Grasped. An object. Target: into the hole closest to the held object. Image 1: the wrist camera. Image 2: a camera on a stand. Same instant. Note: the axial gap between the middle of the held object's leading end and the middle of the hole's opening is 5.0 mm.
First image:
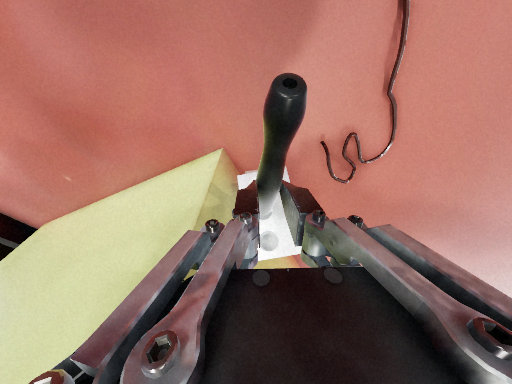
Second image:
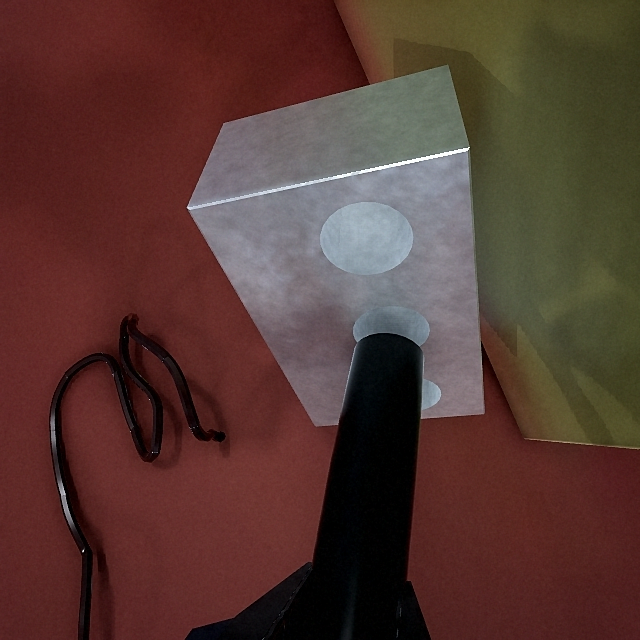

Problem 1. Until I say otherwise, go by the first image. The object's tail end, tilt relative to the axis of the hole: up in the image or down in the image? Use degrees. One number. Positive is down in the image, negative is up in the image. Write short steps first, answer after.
Leading end at [263, 207]
50 mm back along its center line: [266, 190]
If it were straight, that would be at [258, 193]
The difference has a component of 2.0 px up in the image
At about 1.13 px/mm, that's 2.0 / 1.13 = 1.8 mm
Its tail end leans asin(1.8 / 50) = 2° that way, so its leading end points down in the image
Answer: -2

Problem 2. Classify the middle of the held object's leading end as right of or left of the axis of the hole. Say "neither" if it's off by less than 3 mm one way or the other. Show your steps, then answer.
Leading end at [263, 207], hole at [262, 210]
Gap along the axis ≈ 5.0 mm
Pushed straight in, it lands at [263, 208]
Its miss has a component of 0.6 px right
Scale that way ≈ 0.87 px/mm
Offset = 0.6 / 0.87 = 0.7 mm
Answer: neither

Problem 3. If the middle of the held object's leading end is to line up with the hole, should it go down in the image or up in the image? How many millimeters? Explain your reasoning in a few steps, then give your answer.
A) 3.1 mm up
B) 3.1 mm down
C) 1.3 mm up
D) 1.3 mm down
Leading end at [263, 207], hole at [262, 210]
Gap along the axis ≈ 5.0 mm
Pushed straight in, it lands at [263, 208]
Its miss has a component of 2.6 px up in the image
Scale that way ≈ 0.85 px/mm
Offset = 2.6 / 0.85 = 3.1 mm
Answer: B
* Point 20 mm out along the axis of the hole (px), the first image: [261, 206]
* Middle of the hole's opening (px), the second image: [390, 332]
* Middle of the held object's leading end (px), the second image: [389, 352]
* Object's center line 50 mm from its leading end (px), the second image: [364, 538]
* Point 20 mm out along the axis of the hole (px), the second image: [392, 391]
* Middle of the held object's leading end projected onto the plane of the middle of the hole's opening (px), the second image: [388, 338]
